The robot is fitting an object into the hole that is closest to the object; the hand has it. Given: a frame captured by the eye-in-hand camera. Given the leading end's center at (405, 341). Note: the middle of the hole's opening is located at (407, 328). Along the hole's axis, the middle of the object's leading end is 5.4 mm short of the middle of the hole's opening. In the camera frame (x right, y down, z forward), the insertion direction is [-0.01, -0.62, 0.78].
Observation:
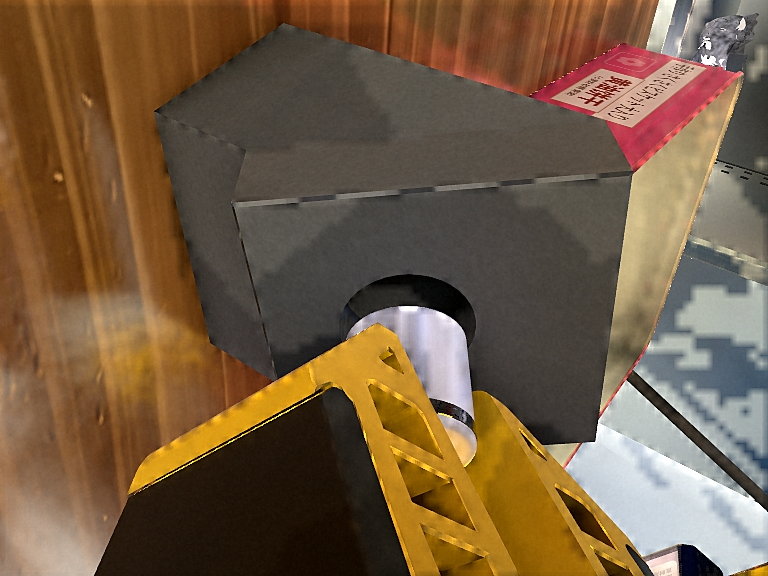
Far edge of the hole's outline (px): (409, 377)
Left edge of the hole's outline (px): (339, 331)
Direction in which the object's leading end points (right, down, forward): [-0.01, -0.76, 0.65]
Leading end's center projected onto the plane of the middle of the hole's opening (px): (404, 321)
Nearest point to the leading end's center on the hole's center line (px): (408, 348)

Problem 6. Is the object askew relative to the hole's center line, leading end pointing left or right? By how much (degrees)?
0°

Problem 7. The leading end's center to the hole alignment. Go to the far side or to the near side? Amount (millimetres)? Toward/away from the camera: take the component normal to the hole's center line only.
Far side, 2 mm

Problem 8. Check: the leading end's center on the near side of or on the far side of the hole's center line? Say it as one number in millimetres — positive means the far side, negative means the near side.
-2

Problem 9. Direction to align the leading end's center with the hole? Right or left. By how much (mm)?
0 mm

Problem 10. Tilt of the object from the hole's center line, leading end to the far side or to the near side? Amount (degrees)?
Near side, 11°

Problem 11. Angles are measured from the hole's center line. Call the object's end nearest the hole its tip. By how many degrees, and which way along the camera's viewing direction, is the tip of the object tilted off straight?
11° toward the camera
